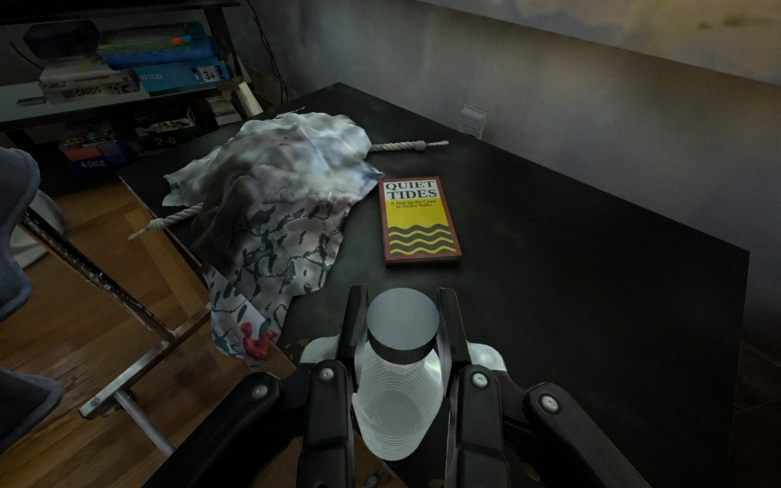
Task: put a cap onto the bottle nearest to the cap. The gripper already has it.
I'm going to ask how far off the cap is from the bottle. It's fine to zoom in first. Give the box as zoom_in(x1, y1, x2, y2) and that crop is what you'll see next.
zoom_in(320, 280, 460, 420)
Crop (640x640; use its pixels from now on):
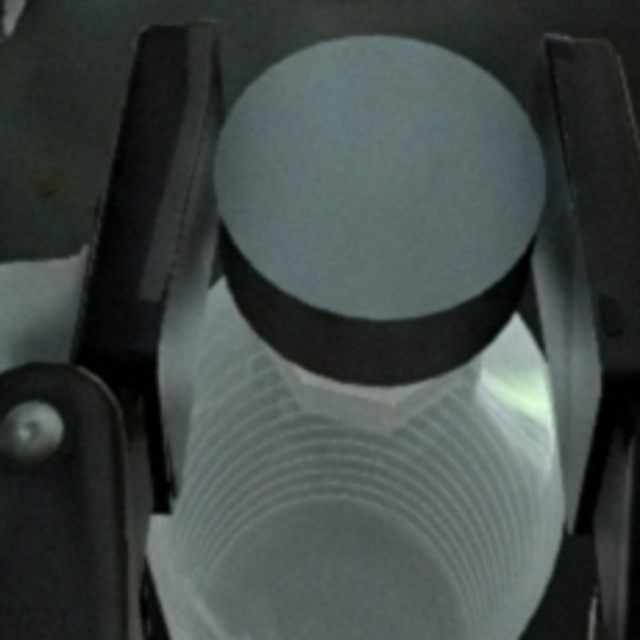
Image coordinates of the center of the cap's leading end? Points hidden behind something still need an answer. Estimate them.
(375, 237)
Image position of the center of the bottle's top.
(370, 289)
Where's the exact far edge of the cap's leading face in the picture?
(389, 110)
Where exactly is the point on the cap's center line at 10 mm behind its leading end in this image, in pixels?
(378, 177)
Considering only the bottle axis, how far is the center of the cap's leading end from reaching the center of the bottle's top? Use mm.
21.0 mm
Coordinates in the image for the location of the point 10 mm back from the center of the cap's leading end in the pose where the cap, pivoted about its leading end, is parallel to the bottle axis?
(380, 188)
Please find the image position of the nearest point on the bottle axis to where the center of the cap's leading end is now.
(380, 200)
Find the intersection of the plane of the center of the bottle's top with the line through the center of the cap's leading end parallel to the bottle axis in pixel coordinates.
(365, 323)
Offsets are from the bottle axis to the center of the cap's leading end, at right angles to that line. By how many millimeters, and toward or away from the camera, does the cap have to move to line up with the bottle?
3.8 mm away from the camera.
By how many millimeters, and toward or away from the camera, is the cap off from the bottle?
3.8 mm toward the camera.
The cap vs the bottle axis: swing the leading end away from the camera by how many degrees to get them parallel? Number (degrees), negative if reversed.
6
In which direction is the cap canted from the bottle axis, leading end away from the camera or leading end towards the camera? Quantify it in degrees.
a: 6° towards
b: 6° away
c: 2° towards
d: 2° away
a
